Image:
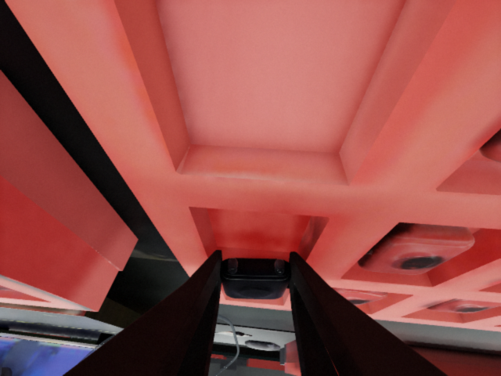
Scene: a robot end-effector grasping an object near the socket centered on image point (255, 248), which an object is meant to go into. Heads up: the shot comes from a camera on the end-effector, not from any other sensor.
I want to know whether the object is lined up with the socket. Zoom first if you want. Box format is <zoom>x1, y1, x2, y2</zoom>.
<zoom>140, 100, 410, 370</zoom>
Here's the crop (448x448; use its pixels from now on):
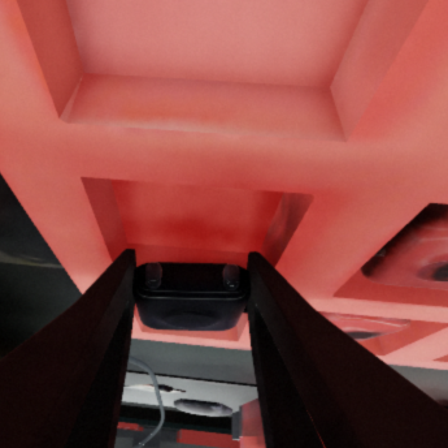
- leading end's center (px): (190, 286)
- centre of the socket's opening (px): (191, 246)
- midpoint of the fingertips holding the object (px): (191, 266)
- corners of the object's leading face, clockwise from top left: (131, 259), (253, 262), (235, 307), (142, 304)
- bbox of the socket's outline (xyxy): [78, 174, 316, 291]
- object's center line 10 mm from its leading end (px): (190, 319)
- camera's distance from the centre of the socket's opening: 10.0 cm
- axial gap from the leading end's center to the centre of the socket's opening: 1.4 mm
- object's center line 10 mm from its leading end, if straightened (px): (187, 319)
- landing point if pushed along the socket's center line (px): (190, 282)
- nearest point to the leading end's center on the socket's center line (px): (191, 251)

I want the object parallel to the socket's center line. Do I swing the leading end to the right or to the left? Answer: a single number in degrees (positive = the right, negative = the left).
3.9

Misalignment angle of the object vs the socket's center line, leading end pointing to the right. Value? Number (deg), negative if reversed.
-3.9

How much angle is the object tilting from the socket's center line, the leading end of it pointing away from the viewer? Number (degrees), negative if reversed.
0.9

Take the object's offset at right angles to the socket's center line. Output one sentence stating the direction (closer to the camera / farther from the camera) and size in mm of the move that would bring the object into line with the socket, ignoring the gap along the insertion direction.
Move it 27.9 mm closer to the camera.

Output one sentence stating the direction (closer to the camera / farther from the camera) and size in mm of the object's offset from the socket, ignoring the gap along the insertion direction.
The object is 27.9 mm farther from the camera.
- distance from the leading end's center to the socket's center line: 27.9 mm
